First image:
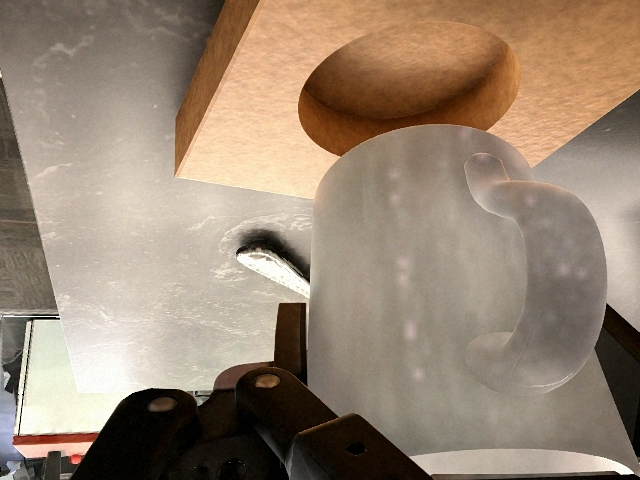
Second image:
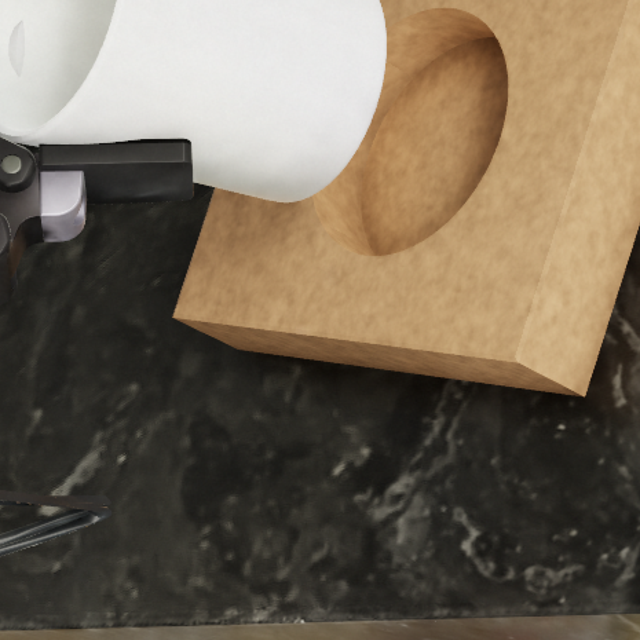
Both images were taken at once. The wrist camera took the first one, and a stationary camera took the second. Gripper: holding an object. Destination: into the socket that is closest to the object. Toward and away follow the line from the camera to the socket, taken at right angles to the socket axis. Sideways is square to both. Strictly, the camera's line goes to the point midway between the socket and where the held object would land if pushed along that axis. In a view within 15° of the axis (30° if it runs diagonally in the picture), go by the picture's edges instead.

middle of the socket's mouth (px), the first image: (407, 103)
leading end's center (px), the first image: (421, 199)
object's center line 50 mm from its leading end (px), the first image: (443, 354)
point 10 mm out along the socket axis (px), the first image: (412, 128)
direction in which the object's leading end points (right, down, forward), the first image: [-0.02, -0.81, 0.59]
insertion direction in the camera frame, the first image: [-0.08, -0.90, 0.43]
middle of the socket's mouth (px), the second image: (407, 131)
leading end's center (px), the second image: (315, 84)
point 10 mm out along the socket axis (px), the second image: (382, 117)
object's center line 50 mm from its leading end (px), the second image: (157, 34)
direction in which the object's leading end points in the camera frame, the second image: [0.78, 0.17, 0.60]
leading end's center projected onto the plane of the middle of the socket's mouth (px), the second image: (406, 135)
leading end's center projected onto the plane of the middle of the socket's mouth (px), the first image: (404, 102)
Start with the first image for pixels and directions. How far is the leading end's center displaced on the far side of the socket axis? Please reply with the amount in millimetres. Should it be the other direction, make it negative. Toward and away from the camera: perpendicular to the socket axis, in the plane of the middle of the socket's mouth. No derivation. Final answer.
-0.6
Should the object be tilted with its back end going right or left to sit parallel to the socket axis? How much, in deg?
right, 1.3 degrees
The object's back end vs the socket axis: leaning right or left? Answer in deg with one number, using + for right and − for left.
-1.3
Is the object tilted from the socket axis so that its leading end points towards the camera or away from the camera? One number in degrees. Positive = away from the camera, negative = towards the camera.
+10.9
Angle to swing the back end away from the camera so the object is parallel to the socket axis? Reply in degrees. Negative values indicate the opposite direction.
+10.9
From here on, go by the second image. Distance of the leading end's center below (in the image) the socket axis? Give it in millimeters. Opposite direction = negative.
+1.1
